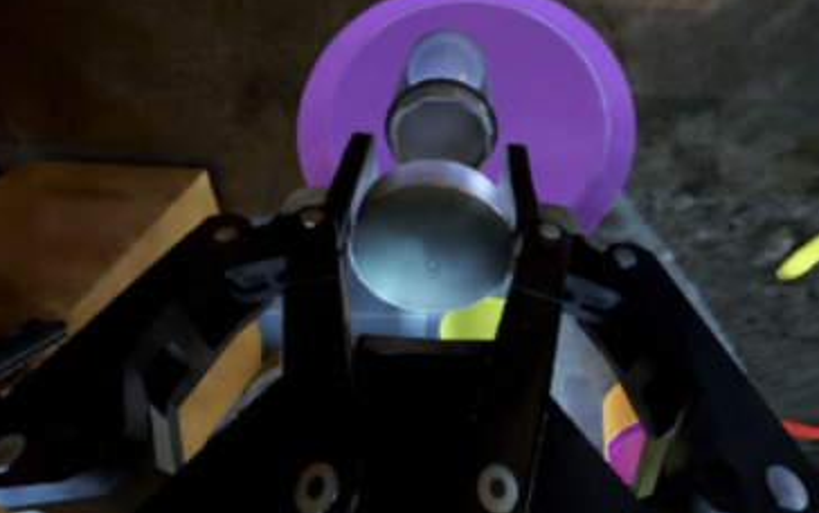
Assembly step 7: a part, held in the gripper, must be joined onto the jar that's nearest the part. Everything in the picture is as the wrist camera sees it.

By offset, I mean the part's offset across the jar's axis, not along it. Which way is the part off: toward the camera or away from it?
Away from the camera, 5.6 mm.
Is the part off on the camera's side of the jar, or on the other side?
the other side
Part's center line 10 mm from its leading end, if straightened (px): [432, 250]
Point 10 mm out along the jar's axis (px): [439, 159]
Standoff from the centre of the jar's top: 40.3 mm
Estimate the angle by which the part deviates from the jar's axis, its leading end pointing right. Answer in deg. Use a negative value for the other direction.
0.3
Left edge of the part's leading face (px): [357, 222]
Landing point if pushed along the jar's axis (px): [438, 159]
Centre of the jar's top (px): [440, 145]
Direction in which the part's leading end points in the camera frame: [-0.01, -0.50, 0.87]
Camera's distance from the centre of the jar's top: 15.1 cm
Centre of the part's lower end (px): [434, 227]
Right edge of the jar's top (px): [492, 149]
